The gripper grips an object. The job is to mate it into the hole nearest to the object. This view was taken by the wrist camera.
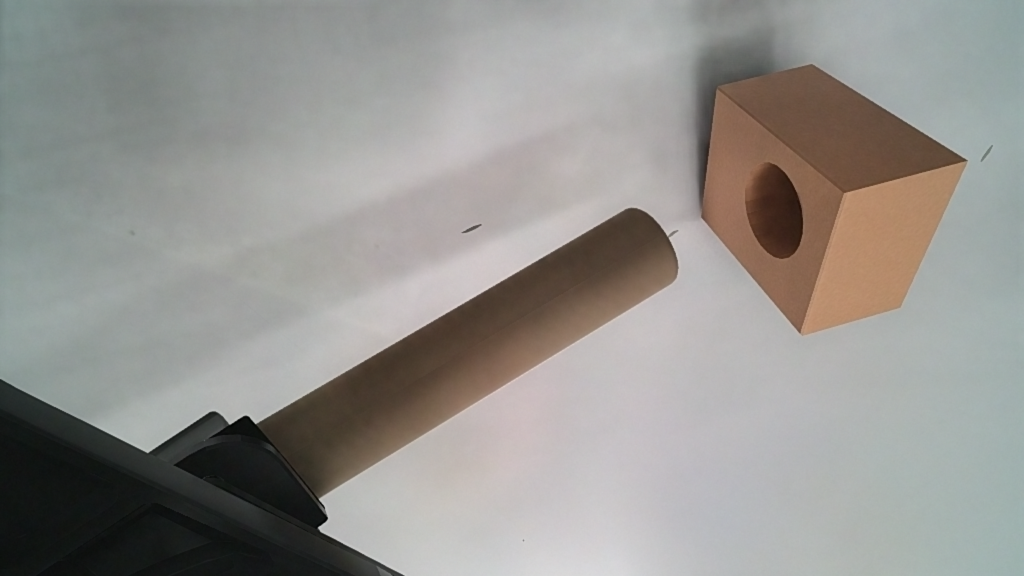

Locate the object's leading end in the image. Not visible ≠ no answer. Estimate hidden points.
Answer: (654, 242)
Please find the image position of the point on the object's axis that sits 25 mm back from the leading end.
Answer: (583, 284)
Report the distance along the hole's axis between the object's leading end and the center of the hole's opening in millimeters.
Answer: 36.6 mm
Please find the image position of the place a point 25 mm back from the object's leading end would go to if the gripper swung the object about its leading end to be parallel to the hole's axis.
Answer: (574, 263)
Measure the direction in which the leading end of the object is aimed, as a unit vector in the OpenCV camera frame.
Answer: [0.86, -0.50, 0.14]
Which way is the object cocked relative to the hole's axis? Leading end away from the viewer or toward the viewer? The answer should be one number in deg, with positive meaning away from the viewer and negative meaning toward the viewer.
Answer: +2
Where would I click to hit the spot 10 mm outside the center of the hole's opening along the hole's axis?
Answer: (740, 219)
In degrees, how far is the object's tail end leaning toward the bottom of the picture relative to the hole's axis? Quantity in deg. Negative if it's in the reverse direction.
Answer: +15
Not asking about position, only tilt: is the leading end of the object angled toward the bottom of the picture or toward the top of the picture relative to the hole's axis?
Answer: Up
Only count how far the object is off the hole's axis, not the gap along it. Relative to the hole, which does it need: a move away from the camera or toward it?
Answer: toward
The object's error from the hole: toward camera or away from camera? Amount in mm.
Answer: Away from camera, 1.9 mm.
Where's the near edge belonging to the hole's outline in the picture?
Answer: (800, 203)
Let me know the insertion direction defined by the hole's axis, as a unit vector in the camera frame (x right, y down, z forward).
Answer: [0.96, -0.25, 0.10]
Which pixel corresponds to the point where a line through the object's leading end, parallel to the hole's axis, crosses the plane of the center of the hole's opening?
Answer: (768, 212)
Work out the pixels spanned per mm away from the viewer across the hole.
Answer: 1.8
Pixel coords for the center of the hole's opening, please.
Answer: (771, 211)
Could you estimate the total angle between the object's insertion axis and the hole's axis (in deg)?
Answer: 15°
